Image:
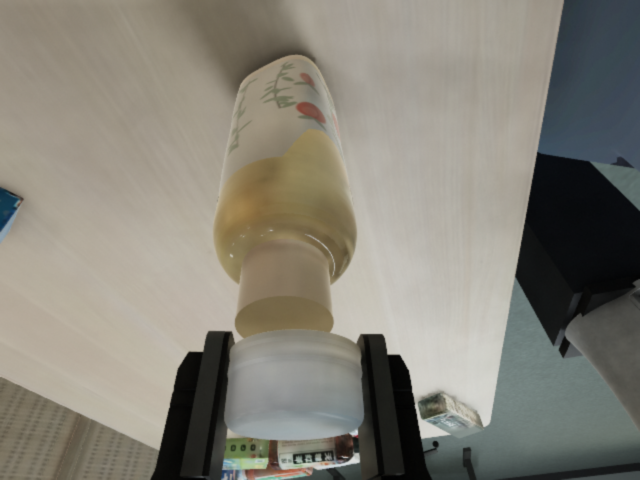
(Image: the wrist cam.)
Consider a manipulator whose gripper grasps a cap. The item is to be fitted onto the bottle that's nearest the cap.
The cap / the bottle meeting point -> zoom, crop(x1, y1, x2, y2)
crop(180, 180, 480, 480)
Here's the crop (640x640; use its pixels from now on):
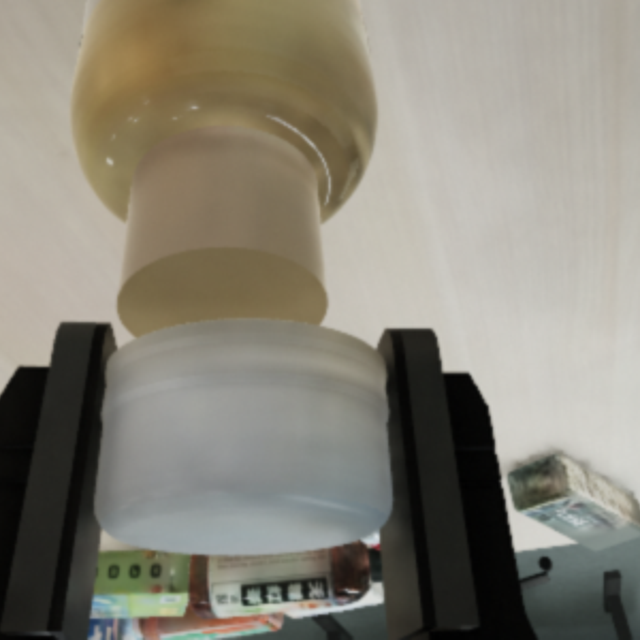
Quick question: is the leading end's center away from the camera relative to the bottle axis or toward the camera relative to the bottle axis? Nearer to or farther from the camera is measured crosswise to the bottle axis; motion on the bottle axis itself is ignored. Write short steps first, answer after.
Leading end at [246, 374], bottle at [223, 309]
Gap along the axis ≈ 15.3 mm
Pushed straight on, it lands at [246, 286]
Its miss has a component of 23.2 px toward the camera
Scale that way ≈ 3.34 px/mm
Offset = 23.2 / 3.34 = 6.9 mm
=> Toward
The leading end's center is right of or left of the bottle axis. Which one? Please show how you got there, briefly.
Leading end at [246, 374], bottle at [223, 309]
Gap along the axis ≈ 15.3 mm
Pushed straight on, it lands at [246, 286]
Its miss has a component of 22.9 px right
Scale that way ≈ 6.09 px/mm
Offset = 22.9 / 6.09 = 3.8 mm
=> Right
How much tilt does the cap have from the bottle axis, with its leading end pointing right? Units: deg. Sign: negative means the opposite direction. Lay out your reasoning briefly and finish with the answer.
Leading end at [246, 374]
20 mm back along its center line: [244, 523]
If it were straight, that would be at [248, 517]
The difference has a component of 2.8 px left
At about 7.64 px/mm, that's 2.8 / 7.64 = 0.4 mm
Its tail end leans asin(0.4 / 20) = 1° that way, so its leading end points right
=> 1
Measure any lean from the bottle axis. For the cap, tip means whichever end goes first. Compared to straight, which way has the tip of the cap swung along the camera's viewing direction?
Toward the camera
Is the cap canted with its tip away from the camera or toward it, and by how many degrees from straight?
Tip toward the camera, 8°
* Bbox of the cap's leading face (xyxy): [105, 317, 385, 417]
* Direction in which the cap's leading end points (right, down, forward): [-0.03, -0.80, 0.60]
